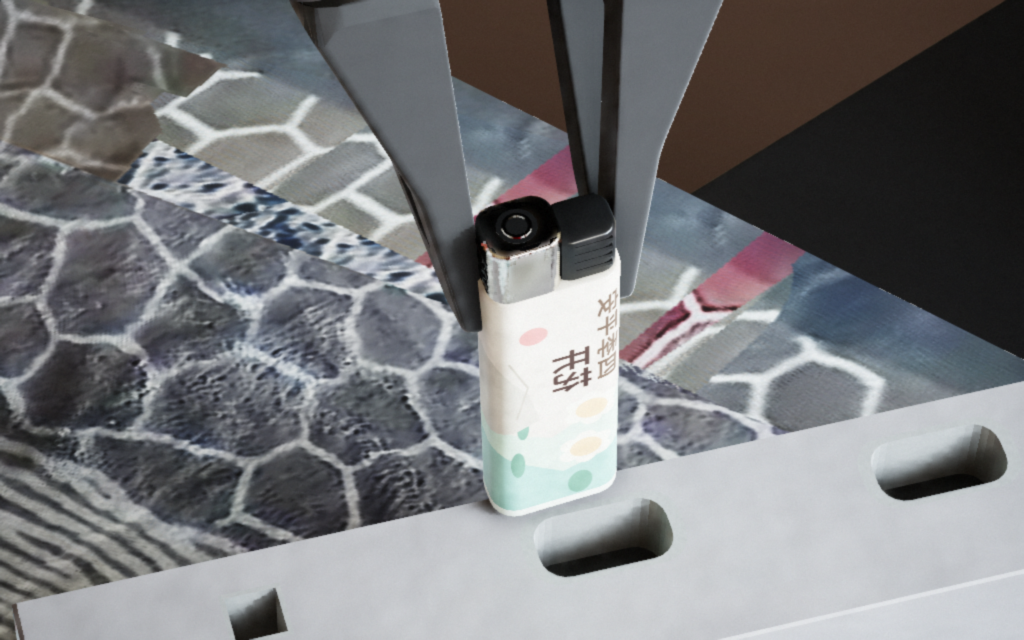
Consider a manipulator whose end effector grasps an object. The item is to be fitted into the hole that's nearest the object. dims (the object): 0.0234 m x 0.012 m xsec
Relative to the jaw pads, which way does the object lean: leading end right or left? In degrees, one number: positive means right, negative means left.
0.6
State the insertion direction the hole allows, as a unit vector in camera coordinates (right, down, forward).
[-0.02, 0.60, 0.80]
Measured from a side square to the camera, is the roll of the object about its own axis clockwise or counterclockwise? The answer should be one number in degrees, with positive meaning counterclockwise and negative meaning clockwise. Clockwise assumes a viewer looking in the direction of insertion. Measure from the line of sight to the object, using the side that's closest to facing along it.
18.4
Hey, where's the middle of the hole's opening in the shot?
(603, 537)
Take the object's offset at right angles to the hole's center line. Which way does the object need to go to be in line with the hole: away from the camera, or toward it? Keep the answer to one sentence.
It needs to go toward the camera.
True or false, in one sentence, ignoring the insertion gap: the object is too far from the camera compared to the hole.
True, it is too far from the camera.
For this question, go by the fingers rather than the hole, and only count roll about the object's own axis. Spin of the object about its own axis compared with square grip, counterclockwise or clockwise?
counterclockwise
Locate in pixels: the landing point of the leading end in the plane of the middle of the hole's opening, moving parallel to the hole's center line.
(549, 484)
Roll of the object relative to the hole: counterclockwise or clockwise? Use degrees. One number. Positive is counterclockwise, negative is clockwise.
2.9
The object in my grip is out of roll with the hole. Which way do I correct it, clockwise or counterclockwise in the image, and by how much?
Clockwise, by 2.9°.
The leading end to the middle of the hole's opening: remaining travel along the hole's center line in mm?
1.9 mm
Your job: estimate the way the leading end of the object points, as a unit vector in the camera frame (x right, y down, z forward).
[0.01, 0.55, 0.83]
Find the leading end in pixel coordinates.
(549, 478)
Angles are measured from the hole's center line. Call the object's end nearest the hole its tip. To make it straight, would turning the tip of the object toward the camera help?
Yes
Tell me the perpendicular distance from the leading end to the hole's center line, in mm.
14.6 mm
